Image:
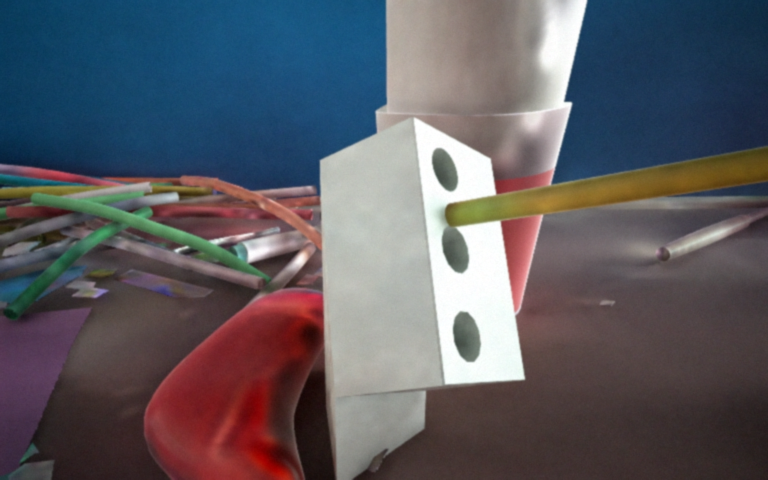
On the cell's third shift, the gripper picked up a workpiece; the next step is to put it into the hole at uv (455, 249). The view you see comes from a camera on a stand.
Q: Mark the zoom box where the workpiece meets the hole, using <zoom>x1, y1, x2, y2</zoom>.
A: <zoom>390, 120, 610, 340</zoom>
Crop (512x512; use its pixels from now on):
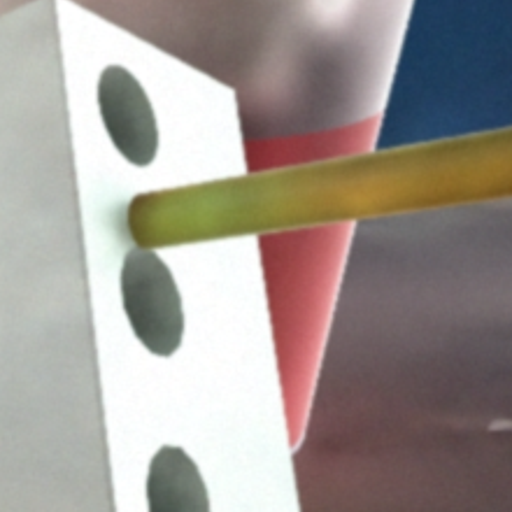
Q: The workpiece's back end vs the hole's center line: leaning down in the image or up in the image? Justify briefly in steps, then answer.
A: Leading end at (142, 222)
30 mm back along its center line: (434, 173)
If it were straight, that would be at (425, 130)
The difference has a component of 43.9 px down in the image
At about 11.25 px/mm, that's 43.9 / 11.25 = 3.9 mm
Its back end leans asin(3.9 / 30) = 7° that way, so its leading end points up in the image
=> Down
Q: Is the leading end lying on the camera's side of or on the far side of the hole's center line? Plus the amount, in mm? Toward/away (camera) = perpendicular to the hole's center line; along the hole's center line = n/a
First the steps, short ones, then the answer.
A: Leading end at (142, 222), hole at (153, 301)
Gap along the axis ≈ 0.6 mm
Pushed straight in, it lands at (137, 223)
Its miss has a component of 8.0 px away from the camera
Scale that way ≈ 4.87 px/mm
Offset = 8.0 / 4.87 = 1.6 mm
=> Far side, 1.6 mm
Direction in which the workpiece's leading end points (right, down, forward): [-0.79, 0.12, 0.60]
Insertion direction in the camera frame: [-0.77, 0.25, 0.59]
